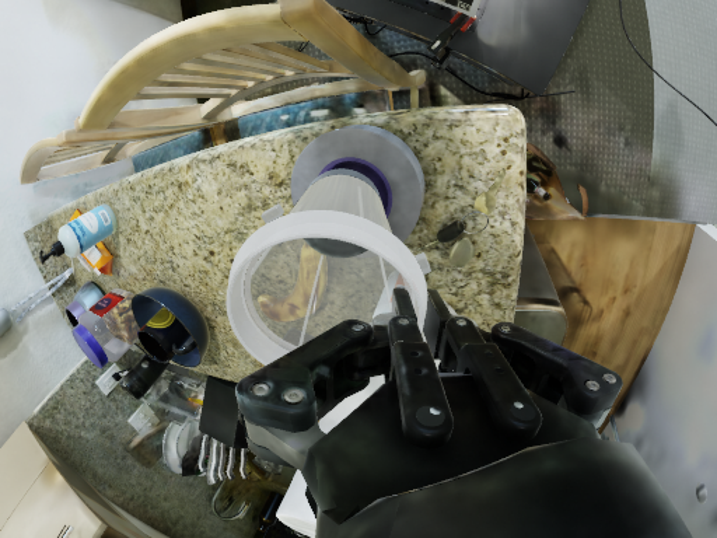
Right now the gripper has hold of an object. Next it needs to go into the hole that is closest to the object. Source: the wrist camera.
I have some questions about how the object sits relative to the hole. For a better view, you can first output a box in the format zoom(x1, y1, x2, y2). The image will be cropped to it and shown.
zoom(140, 40, 480, 380)
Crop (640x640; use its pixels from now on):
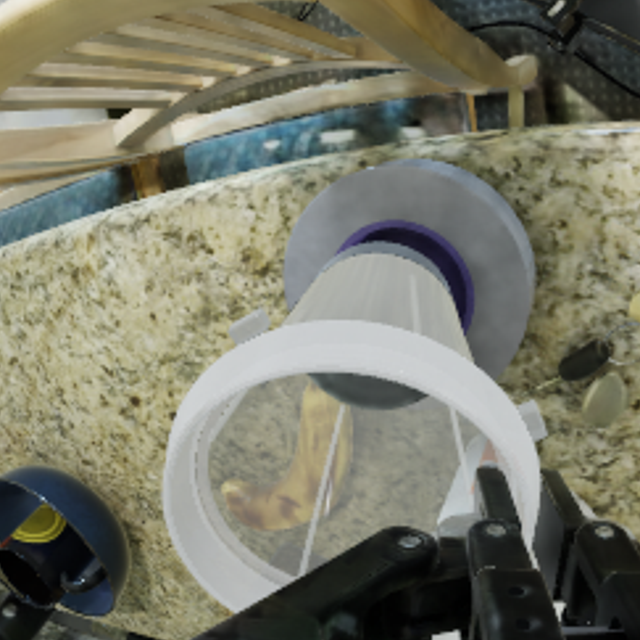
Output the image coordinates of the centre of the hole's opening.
(398, 295)
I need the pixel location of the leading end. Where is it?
(380, 311)
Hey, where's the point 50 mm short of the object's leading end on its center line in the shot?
(373, 354)
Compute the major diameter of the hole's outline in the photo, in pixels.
138 px
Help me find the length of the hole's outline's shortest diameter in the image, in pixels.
124 px
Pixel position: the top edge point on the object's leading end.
(379, 241)
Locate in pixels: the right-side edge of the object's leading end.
(453, 311)
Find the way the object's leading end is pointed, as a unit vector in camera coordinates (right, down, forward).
[0.01, -0.53, 0.85]
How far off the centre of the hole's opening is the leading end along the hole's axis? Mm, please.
Hard to tell at this size: roughly 28 to 61 mm. A closer look would settle it.
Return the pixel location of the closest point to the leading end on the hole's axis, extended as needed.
(376, 317)
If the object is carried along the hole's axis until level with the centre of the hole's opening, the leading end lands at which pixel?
(402, 289)
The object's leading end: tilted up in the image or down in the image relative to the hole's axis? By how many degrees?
up, 1°
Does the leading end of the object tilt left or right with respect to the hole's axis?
left
